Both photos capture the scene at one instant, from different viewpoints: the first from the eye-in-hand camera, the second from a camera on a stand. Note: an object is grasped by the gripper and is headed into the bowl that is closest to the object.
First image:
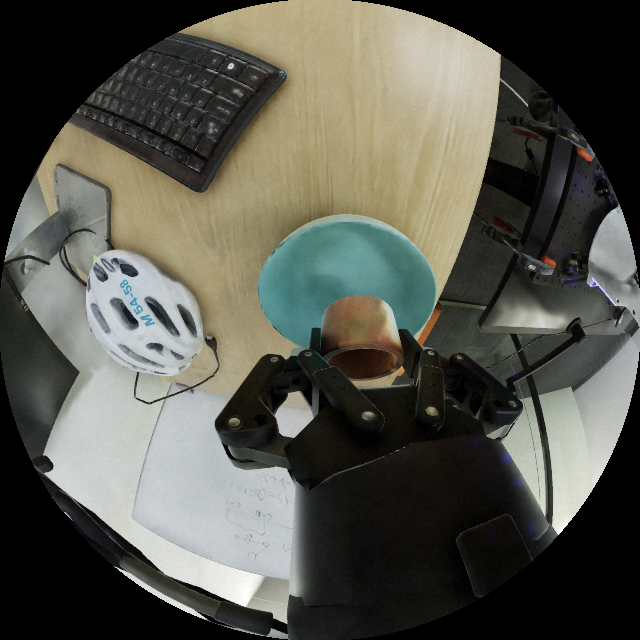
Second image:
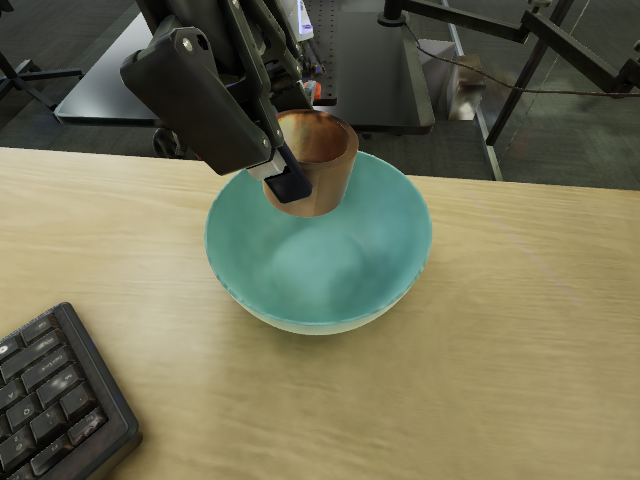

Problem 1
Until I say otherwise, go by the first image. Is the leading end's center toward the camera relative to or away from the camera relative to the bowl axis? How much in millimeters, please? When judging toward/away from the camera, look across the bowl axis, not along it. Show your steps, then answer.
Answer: The first image: leading end at (358, 317), bowl at (347, 308)
The second image: leading end at (304, 188), bowl at (319, 218)
Let g be the gap along the axis, d the offset away from the first image's camera, and s the offset to the right in the first image
s ≈ 9.2 mm
In the first image it looks 7.8 mm out along the axis: 0.7 g + 0.71 d - 0.02 s = 7.8
In the second image it looks -10.8 mm across the axis (right is positive): 1.0 d - 0.03 s = -10.8
Solving: g = 22.1 mm, d = -10.5 mm
Answer: 10.5 mm toward
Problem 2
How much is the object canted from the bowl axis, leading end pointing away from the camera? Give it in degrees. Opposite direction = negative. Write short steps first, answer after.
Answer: Leading end at (358, 317)
30 mm back along its center line: (360, 349)
If it were straight, that would be at (358, 347)
The difference has a component of 2.3 px away from the camera
At about 0.77 px/mm, that's 2.3 / 0.77 = 3.0 mm
Its rear end leans asin(3.0 / 30) = 6° that way, so its leading end points toward the camera
Answer: -6
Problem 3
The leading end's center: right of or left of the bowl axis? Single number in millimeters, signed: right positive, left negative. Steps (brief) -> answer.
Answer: Leading end at (358, 317), bowl at (347, 308)
Gap along the axis ≈ 22.1 mm
Pushed straight in, it lands at (357, 299)
Its miss has a component of 10.0 px right
Scale that way ≈ 1.09 px/mm
Offset = 10.0 / 1.09 = 9.2 mm
Answer: 9.2
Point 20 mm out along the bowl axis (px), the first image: (347, 324)
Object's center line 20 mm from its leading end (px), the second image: (306, 167)
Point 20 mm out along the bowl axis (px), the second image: (319, 199)
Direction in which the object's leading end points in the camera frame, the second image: [-0.10, 0.62, 0.78]
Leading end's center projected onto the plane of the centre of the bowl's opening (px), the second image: (305, 209)
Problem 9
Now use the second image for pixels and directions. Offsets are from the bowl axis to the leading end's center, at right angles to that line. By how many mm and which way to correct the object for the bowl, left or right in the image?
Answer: 10.5 mm right
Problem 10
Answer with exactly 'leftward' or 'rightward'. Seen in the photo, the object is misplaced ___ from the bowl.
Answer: leftward
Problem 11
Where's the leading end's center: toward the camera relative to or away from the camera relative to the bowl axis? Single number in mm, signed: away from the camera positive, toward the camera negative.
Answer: 9.2
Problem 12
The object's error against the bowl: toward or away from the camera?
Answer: Away
